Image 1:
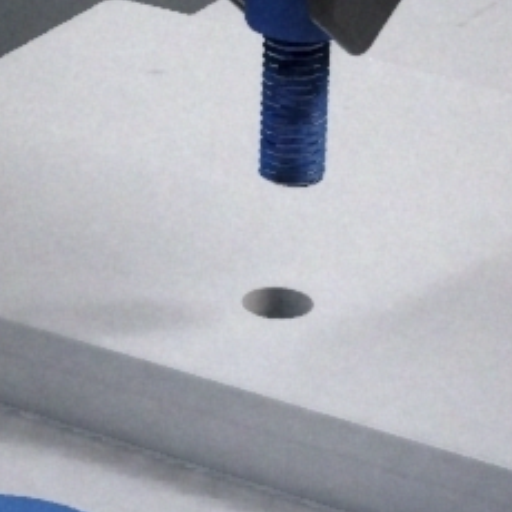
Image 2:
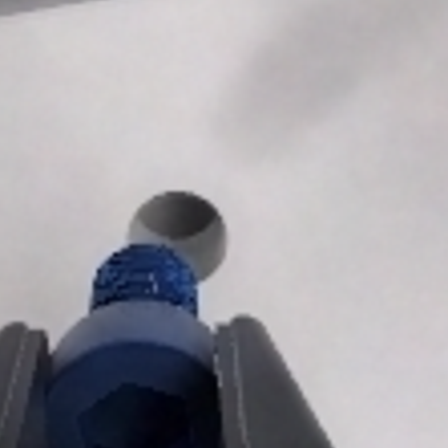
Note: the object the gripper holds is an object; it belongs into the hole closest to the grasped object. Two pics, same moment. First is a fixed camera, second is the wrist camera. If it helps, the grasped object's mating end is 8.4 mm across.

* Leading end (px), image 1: (291, 174)
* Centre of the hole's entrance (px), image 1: (277, 302)
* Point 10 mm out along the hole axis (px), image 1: (281, 230)
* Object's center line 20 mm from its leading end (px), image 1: (299, 24)
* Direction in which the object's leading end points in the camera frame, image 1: [-0.04, 0.90, 0.44]
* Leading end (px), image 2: (144, 291)
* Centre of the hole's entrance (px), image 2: (177, 240)
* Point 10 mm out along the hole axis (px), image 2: (178, 277)
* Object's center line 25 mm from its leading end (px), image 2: (135, 419)
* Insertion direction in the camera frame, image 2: [-0.02, -0.23, 0.97]
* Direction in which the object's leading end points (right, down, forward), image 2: [-0.01, -0.22, 0.98]
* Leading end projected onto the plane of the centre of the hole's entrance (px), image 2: (146, 216)
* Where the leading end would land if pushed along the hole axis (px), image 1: (283, 314)

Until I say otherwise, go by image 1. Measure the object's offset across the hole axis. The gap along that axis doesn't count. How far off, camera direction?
3.4 mm too close to the camera.

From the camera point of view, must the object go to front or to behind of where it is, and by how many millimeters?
To behind, 3.4 mm

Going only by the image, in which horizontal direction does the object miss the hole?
Rightward

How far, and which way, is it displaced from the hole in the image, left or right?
0.9 mm right

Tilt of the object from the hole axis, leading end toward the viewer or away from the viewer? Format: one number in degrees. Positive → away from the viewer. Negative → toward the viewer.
1

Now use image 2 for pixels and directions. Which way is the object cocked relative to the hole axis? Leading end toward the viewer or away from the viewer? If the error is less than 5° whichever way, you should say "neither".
neither

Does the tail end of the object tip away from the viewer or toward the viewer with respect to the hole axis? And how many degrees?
Toward, 1°
